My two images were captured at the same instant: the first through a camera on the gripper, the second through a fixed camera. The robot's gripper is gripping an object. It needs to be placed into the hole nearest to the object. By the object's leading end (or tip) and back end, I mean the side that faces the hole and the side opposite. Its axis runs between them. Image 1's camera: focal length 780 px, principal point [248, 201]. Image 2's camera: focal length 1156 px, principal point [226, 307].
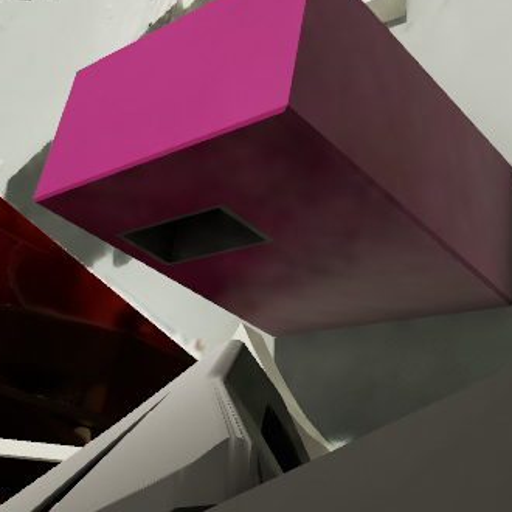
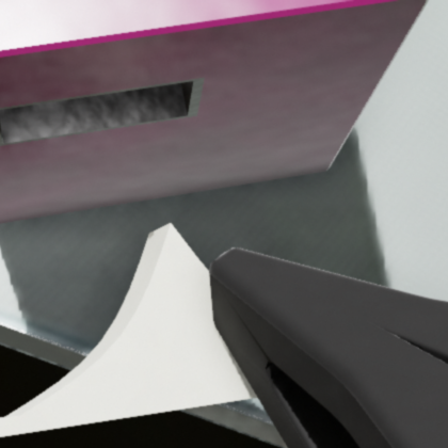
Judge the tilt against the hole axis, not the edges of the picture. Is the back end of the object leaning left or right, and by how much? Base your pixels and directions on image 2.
Left, 2.6°
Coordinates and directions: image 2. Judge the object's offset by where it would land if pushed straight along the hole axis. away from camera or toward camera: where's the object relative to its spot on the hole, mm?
away from camera, 13.5 mm
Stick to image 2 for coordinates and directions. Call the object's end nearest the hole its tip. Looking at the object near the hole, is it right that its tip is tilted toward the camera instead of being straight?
Yes
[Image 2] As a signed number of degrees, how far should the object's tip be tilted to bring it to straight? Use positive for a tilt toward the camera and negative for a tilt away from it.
-6.5°
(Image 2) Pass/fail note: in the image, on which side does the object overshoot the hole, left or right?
Right
